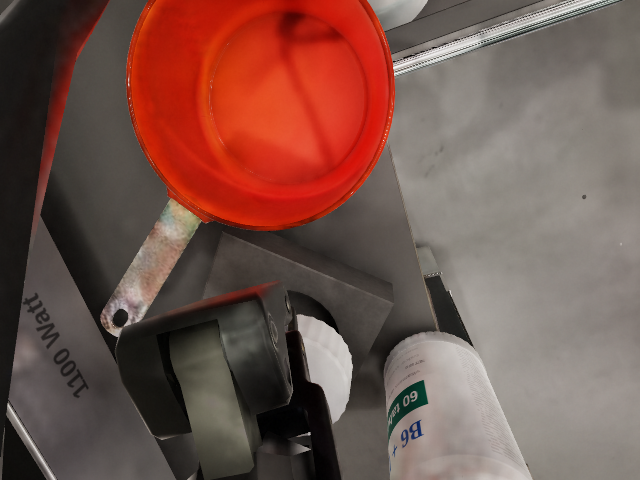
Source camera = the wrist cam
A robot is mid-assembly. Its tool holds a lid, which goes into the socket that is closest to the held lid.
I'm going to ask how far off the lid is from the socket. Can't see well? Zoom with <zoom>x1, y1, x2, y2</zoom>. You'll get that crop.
<zoom>190, 240, 430, 480</zoom>
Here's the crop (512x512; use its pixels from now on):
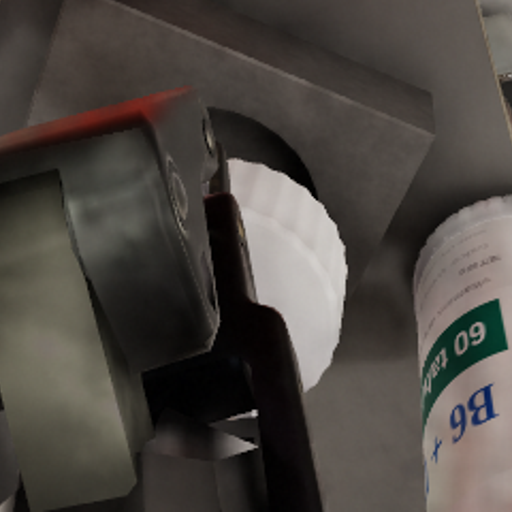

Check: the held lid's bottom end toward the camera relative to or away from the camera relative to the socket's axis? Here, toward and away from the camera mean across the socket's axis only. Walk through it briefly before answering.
Leading end at (230, 263), socket at (208, 208)
Gap along the axis ≈ 12.0 mm
Pushed straight in, it lands at (240, 232)
Its miss has a component of 12.2 px away from the camera
Scale that way ≈ 3.62 px/mm
Offset = 12.2 / 3.62 = 3.4 mm
Answer: away

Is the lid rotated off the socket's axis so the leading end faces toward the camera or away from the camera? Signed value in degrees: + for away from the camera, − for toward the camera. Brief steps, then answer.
Leading end at (230, 263)
10 mm back along its center line: (222, 290)
If it were straight, that would be at (222, 292)
The difference has a component of 2.2 px toward the camera
At about 3.91 px/mm, that's 2.2 / 3.91 = 0.6 mm
Its back end leans asin(0.6 / 10) = 3° that way, so its leading end points away from the camera
Answer: 3
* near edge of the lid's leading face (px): (265, 164)
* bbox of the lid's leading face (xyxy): [118, 157, 347, 362]
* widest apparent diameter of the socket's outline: 224 px
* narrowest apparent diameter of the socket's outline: 189 px
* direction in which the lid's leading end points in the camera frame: [0.12, -0.26, 0.96]
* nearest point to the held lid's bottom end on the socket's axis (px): (196, 238)
